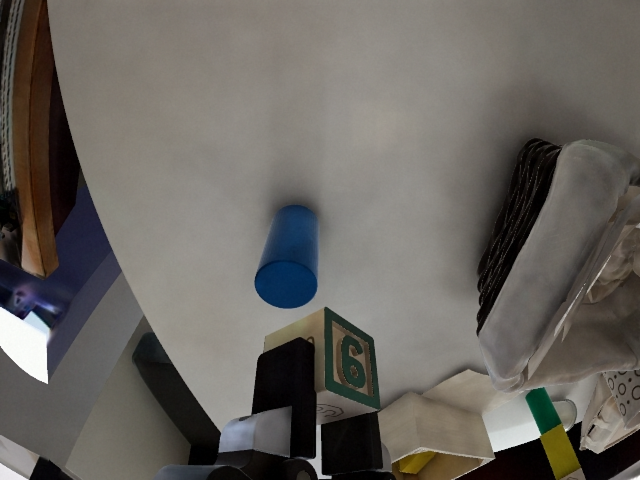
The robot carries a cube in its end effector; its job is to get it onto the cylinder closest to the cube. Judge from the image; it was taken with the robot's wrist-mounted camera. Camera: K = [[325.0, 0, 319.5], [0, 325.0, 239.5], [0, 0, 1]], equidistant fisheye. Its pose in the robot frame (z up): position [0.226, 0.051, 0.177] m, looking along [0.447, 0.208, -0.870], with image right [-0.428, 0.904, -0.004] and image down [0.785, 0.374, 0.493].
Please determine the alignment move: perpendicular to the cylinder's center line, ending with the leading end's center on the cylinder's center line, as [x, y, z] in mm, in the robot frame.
[5.1, -15.0, 0.0]
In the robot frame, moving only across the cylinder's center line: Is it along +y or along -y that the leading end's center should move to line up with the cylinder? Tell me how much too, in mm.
15 mm -y
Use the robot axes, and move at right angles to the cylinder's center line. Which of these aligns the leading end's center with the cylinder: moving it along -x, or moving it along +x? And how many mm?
5 mm +x
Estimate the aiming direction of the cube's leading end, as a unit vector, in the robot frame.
[-0.19, -0.09, -0.98]
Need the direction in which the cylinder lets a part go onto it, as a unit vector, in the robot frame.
[0.00, 0.00, -1.00]
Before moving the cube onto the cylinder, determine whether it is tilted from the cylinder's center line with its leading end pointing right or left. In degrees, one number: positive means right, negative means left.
-1
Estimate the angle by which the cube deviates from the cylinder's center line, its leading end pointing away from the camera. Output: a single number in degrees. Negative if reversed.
-12
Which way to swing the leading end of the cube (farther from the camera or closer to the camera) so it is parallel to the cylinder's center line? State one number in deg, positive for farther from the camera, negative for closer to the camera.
12
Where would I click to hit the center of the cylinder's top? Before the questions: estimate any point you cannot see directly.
[285, 286]
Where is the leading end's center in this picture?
[319, 337]
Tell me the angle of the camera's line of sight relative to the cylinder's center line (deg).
38
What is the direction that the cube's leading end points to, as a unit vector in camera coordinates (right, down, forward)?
[0.00, -0.67, 0.74]
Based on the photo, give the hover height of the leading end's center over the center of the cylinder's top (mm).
30
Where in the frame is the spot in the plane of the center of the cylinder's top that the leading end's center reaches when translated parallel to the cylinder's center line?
[320, 290]
